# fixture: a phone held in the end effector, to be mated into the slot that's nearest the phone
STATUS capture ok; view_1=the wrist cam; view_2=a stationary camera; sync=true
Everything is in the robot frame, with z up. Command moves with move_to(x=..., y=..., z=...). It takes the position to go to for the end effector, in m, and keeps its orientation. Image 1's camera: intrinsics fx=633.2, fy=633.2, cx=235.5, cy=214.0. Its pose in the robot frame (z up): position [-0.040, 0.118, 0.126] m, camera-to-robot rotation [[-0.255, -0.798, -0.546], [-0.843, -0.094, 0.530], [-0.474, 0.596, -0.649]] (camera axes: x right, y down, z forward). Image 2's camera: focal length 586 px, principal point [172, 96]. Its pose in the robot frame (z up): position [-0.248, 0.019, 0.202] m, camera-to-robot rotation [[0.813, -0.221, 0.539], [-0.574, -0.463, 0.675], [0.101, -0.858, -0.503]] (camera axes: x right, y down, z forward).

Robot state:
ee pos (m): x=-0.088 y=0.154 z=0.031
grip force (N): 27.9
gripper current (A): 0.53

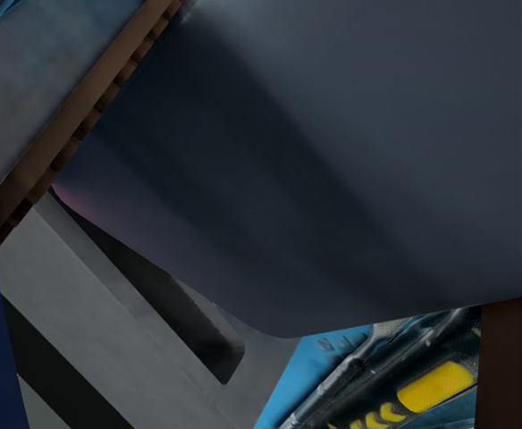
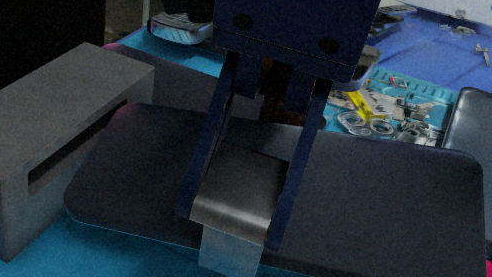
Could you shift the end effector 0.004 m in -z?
move_to(x=-0.088, y=0.154, z=0.027)
